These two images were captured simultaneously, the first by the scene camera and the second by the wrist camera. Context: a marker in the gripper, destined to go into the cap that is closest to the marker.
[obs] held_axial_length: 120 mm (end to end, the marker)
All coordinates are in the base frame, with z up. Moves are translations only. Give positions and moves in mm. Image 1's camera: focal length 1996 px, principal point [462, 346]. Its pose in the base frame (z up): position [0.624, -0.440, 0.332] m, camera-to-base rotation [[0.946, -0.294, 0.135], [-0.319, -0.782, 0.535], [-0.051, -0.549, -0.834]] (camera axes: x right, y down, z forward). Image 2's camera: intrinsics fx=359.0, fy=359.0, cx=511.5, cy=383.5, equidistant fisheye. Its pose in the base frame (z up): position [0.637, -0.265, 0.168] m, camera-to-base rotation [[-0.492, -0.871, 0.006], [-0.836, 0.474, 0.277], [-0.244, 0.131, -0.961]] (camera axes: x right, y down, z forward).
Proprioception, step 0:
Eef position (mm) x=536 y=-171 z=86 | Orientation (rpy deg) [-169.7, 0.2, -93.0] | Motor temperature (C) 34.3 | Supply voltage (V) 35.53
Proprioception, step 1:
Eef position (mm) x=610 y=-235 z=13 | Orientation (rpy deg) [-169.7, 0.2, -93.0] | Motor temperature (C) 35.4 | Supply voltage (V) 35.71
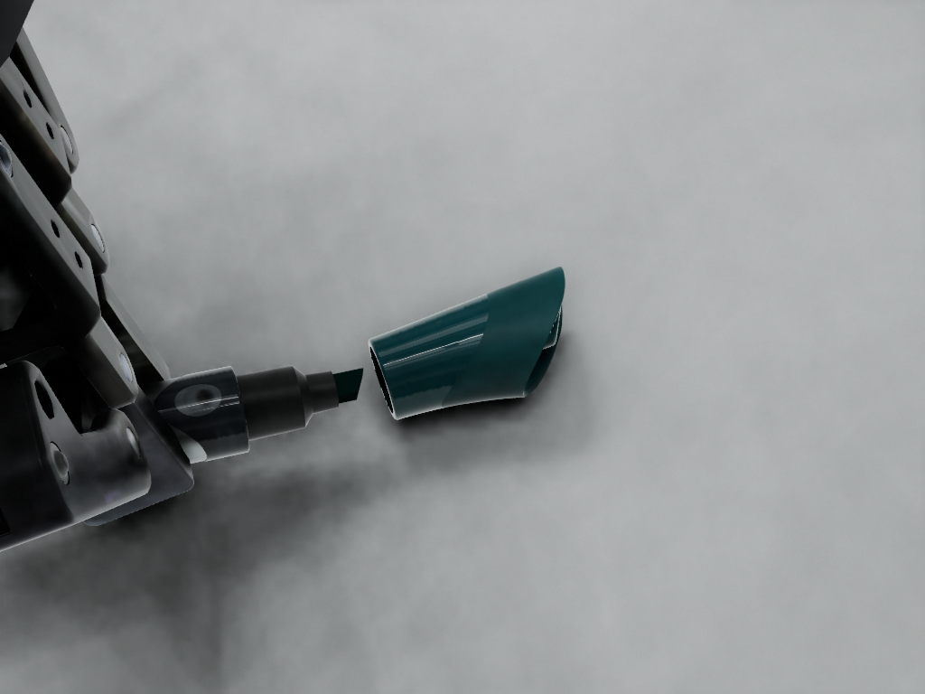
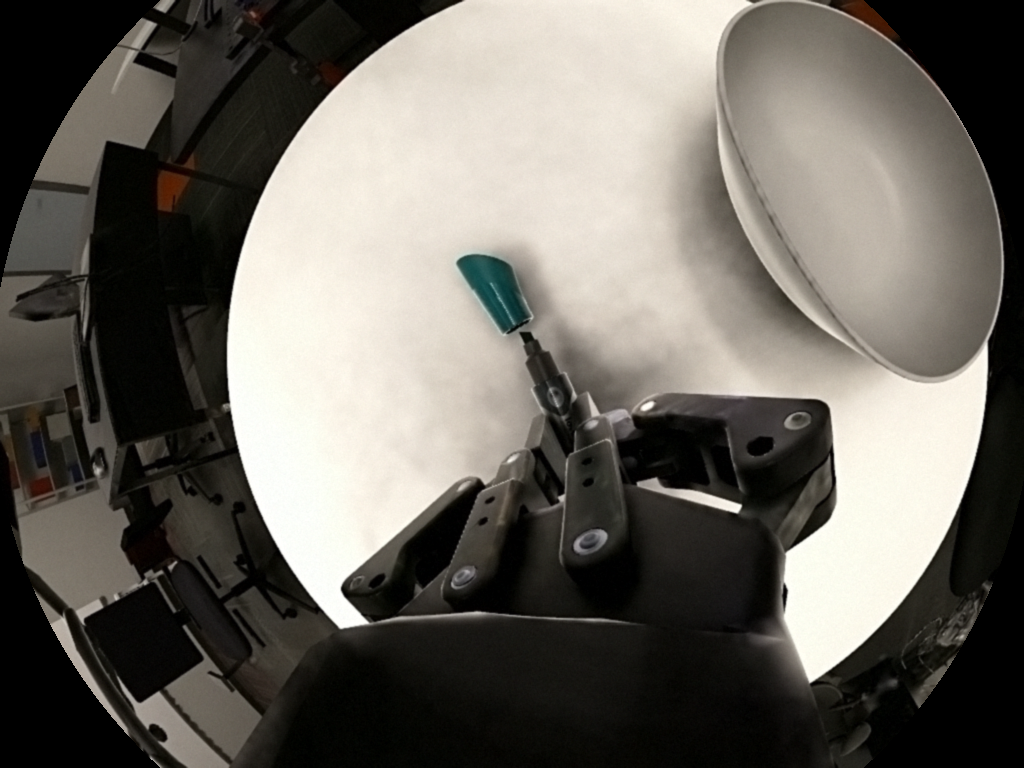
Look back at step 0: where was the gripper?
x=536 y=-171 z=86

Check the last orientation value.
[-169.7, 0.2, -93.0]

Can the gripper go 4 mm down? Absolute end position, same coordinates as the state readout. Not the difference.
x=610 y=-235 z=9
